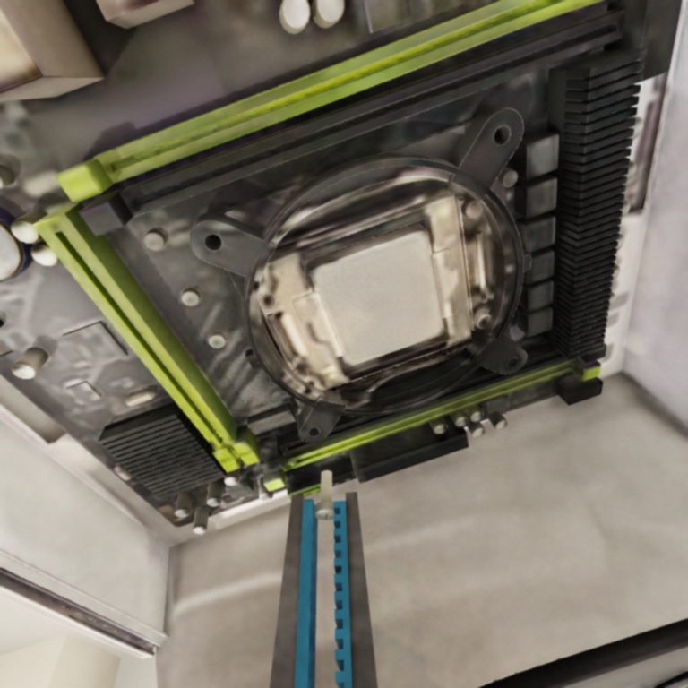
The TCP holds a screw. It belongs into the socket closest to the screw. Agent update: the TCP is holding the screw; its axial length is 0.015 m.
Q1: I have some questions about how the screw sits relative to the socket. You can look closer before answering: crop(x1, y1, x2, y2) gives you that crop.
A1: crop(250, 410, 380, 540)
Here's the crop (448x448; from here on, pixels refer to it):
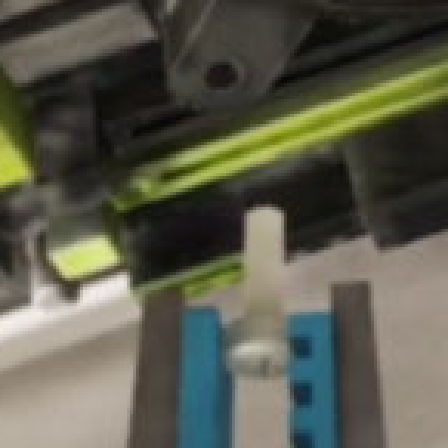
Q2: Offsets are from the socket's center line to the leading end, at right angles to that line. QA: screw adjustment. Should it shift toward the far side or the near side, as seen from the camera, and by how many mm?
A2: Near side, 2 mm
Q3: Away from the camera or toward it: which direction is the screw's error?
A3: Away from the camera.
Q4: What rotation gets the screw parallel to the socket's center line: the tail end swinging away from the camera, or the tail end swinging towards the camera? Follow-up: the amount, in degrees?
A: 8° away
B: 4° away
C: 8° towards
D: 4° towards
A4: C
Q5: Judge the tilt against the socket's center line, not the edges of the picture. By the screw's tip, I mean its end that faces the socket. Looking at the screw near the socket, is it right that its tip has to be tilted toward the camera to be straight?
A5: No
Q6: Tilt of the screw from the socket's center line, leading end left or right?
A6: right
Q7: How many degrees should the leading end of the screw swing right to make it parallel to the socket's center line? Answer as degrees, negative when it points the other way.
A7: -9
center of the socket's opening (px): (222, 77)
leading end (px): (265, 213)
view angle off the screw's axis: 62°
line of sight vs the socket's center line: 47°
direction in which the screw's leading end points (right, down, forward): [-0.03, -0.69, 0.73]
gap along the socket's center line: 17 mm
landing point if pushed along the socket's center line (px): (243, 84)
